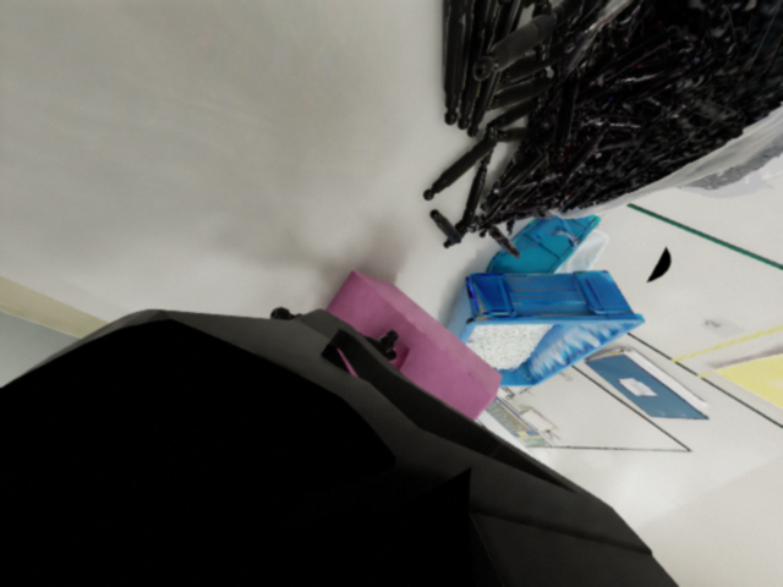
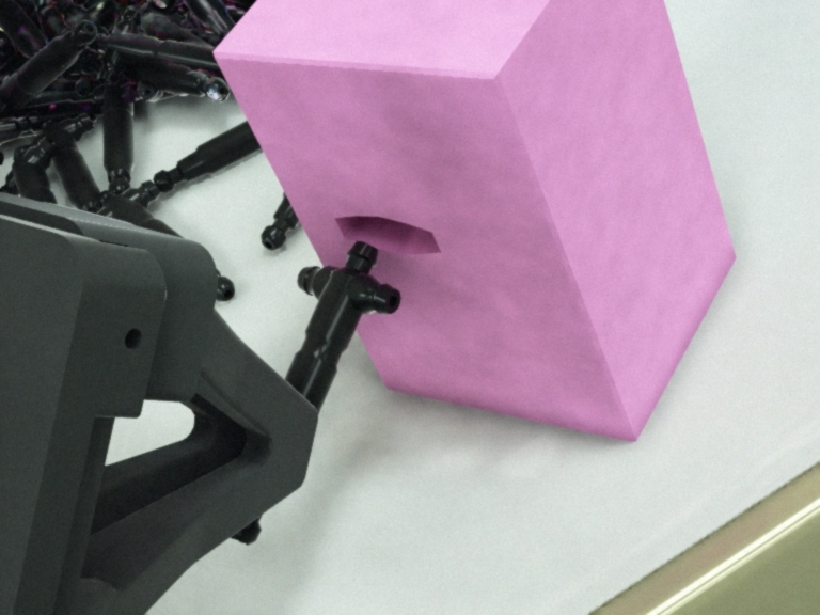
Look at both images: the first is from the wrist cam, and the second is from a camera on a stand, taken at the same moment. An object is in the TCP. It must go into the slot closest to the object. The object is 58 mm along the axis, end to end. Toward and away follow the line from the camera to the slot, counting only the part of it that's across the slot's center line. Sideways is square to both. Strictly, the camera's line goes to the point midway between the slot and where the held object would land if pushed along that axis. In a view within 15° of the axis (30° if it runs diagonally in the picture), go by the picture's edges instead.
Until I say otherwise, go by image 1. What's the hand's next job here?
Swing the object's rear end 19° down in the image and 9° towards the camera, pivoting on its leading end. Shift the object 3.5 mm down in the image and 2.3 mm away from the camera. Then guide it straight in.
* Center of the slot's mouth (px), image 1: x=392, y=363
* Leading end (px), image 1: x=392, y=355
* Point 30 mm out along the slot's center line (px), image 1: x=355, y=373
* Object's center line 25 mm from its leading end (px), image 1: x=353, y=341
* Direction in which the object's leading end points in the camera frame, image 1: [0.62, 0.38, 0.68]
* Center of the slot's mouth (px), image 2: x=387, y=235
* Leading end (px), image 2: x=367, y=246
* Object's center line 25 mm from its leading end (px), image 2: x=312, y=370
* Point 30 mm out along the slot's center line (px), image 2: x=301, y=355
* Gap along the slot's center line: 2.1 mm
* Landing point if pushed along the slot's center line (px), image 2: x=372, y=238
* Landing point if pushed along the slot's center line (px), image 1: x=394, y=355
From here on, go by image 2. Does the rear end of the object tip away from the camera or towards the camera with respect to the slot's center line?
Away
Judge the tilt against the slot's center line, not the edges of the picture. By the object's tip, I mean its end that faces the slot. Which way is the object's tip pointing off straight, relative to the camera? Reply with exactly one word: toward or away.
toward
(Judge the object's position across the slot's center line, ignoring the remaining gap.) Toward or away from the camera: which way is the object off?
Away from the camera
